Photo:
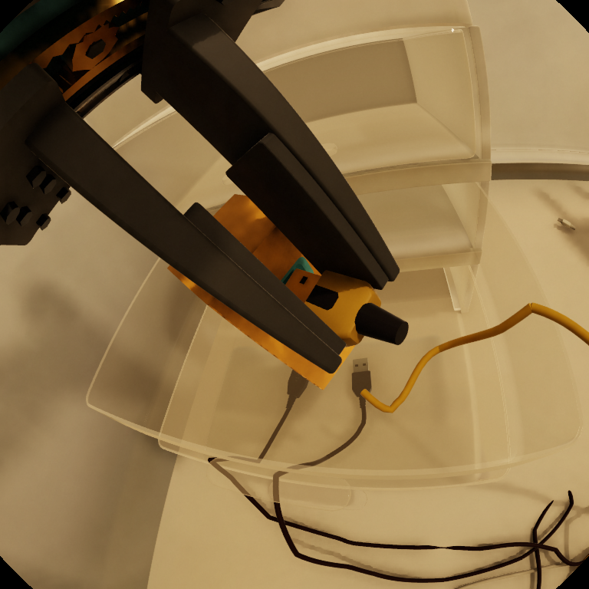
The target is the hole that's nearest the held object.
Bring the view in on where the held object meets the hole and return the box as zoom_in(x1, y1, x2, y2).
zoom_in(240, 190, 460, 410)
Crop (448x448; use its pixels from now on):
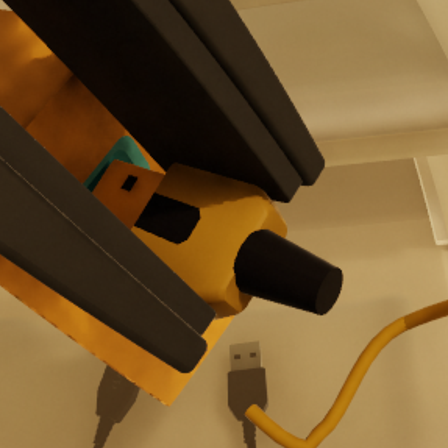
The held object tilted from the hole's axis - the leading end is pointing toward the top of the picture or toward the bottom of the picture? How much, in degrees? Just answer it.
down, 3.1°
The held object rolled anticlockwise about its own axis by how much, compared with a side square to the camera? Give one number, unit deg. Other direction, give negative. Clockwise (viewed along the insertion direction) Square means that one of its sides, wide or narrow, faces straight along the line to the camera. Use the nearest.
-13.5
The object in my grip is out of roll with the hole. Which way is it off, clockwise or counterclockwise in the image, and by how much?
Counterclockwise, by 6.9°.
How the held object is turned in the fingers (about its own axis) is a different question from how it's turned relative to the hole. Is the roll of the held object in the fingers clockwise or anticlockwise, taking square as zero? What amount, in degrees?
anticlockwise, 6.2°
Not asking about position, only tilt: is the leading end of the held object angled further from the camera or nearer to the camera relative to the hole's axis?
further
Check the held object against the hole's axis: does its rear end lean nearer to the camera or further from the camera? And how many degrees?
nearer, 9.0°
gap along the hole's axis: 2.6 mm
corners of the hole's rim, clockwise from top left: (121, 144), (143, 178), (77, 264), (48, 236)
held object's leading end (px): (101, 198)
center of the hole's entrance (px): (98, 205)
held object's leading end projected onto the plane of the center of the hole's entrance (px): (89, 193)
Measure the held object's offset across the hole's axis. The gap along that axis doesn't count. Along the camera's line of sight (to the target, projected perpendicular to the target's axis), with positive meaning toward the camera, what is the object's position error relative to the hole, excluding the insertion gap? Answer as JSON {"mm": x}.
{"mm": 3.2}
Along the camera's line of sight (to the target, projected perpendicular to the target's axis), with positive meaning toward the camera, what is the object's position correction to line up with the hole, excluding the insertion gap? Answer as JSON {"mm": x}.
{"mm": -3.2}
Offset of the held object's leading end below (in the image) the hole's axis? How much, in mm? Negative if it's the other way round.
-1.1
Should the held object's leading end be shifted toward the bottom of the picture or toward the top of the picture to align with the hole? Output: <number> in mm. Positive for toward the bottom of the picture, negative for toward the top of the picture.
1.1
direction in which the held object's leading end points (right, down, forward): [-0.60, -0.26, 0.75]
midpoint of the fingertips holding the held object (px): (194, 239)
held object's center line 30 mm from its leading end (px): (261, 263)
